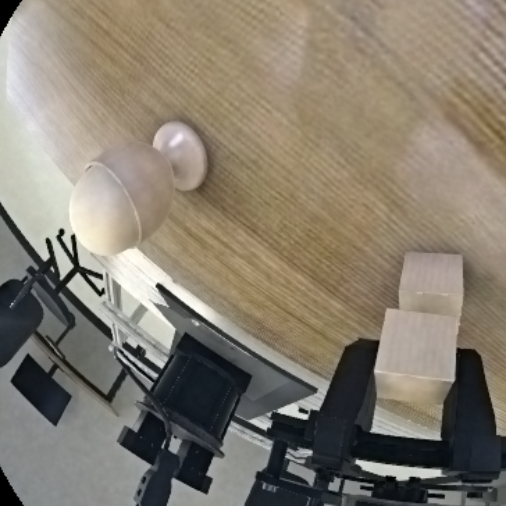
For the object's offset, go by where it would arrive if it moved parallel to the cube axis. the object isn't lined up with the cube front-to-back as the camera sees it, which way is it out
forward, toward the camera
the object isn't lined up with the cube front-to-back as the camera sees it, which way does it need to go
back, away from the camera
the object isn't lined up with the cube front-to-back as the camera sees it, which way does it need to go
back, away from the camera
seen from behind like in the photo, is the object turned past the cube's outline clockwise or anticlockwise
clockwise
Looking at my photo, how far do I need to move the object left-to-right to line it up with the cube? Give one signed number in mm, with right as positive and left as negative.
+4.5 mm
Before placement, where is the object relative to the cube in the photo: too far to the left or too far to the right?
It's too far to the left.
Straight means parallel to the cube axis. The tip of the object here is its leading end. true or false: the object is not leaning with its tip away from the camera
true
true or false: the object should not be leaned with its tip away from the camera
false
